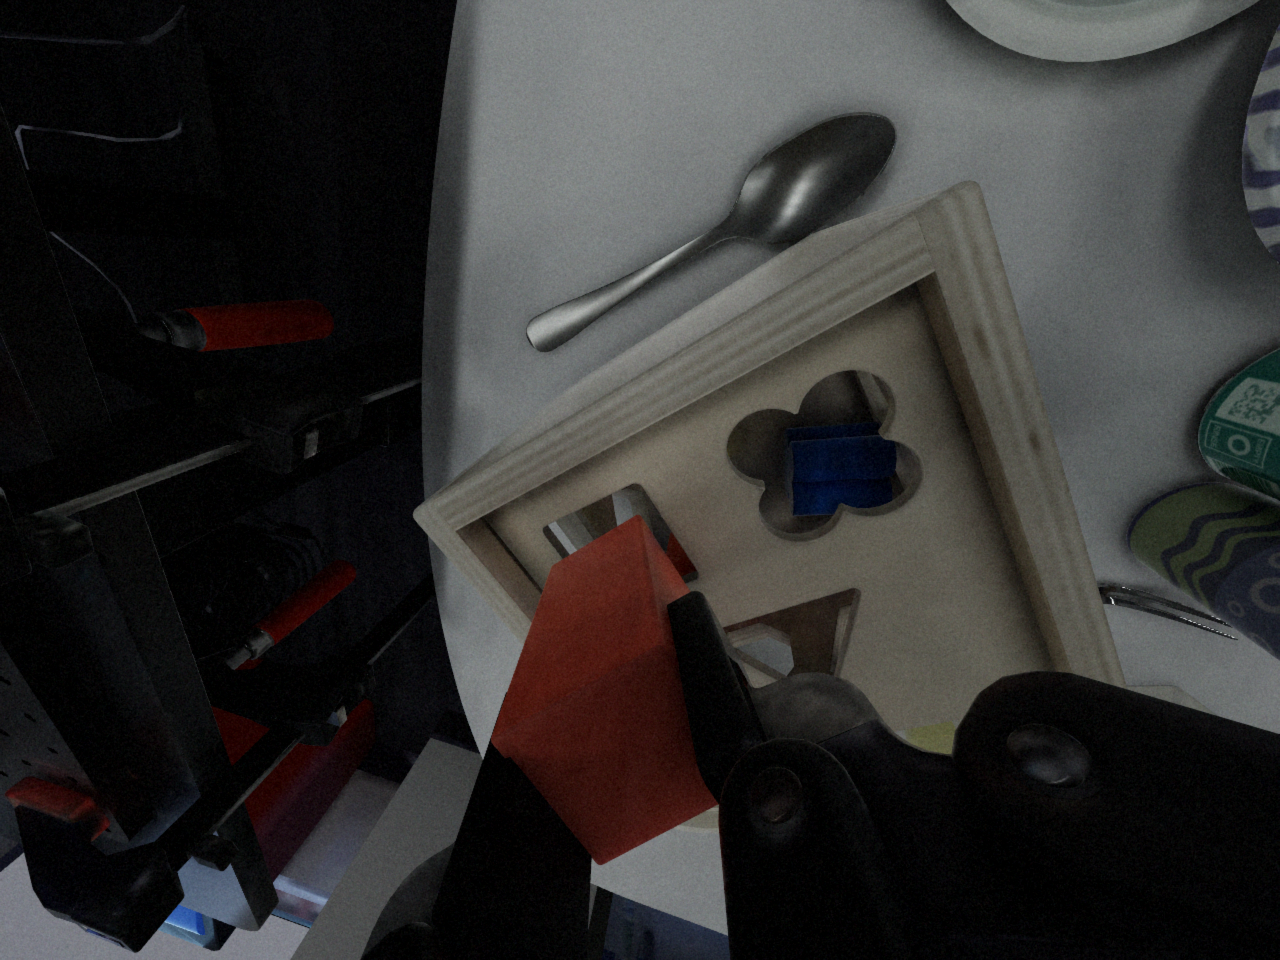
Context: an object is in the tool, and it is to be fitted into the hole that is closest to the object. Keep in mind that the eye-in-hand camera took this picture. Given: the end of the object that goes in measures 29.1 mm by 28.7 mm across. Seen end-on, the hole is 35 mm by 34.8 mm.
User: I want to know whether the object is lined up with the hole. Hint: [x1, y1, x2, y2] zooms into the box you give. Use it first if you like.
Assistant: [210, 360, 810, 960]
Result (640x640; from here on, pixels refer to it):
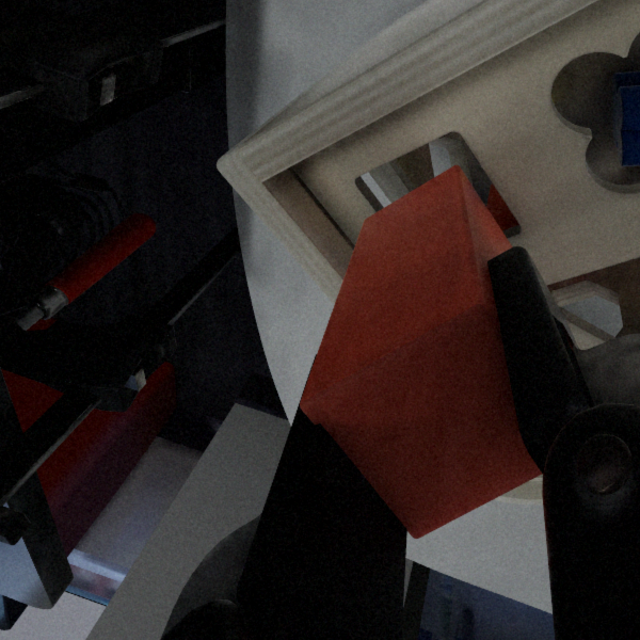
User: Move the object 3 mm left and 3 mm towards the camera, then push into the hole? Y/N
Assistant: No. Tilt the object's rear end 8.0° left and 16.1° away from the camera, pivoting on its leading end. Then make that move, and push it straight in.
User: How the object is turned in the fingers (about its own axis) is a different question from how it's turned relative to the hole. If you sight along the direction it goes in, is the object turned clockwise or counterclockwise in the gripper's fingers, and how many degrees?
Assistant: Counterclockwise, 2.2 degrees
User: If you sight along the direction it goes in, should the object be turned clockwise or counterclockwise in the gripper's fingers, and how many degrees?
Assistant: Clockwise, 2.2 degrees
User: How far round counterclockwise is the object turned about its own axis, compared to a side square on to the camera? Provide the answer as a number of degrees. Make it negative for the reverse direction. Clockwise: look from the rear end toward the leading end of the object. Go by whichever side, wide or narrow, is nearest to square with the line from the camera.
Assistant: 31.6
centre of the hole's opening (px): (437, 205)
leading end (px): (440, 234)
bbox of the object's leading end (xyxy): [362, 161, 515, 303]
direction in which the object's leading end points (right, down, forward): [-0.05, -0.23, 0.97]
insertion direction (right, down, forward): [0.17, -0.43, 0.89]
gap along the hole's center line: 8 mm
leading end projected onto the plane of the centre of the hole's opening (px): (445, 216)
